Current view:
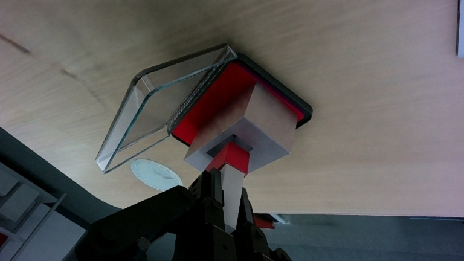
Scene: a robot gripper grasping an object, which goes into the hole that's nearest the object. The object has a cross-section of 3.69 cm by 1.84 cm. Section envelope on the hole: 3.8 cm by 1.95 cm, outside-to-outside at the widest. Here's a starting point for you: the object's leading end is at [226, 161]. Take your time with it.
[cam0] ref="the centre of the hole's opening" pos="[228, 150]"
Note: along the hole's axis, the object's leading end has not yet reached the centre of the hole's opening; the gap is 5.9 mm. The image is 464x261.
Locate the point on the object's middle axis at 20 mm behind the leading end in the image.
[222, 180]

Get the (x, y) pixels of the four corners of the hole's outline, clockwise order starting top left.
[205, 152], [233, 133], [254, 148], [224, 165]

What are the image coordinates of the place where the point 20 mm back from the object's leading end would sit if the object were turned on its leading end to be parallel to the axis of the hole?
[218, 183]

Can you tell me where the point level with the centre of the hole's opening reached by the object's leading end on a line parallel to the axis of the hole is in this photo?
[228, 155]

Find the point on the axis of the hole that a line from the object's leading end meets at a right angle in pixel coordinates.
[226, 156]

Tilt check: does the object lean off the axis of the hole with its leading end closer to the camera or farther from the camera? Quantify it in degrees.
Farther, 13.3°

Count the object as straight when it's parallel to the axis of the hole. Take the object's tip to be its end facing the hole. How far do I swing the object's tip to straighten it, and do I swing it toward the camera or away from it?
13.3°, toward the camera

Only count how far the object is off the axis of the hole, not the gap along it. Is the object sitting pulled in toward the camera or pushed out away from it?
Pushed out away from the camera, 5.6 mm.

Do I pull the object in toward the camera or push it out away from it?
Pull it in toward the camera, 5.6 mm.

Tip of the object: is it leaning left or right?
Left.

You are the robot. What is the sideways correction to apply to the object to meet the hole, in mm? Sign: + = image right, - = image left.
-1.4 mm

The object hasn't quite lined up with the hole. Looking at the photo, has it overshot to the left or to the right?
It has overshot to the right.

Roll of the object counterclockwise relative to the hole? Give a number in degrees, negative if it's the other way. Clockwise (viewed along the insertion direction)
6.5

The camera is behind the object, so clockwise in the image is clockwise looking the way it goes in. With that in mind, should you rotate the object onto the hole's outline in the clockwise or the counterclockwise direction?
Rotate it in the clockwise direction.
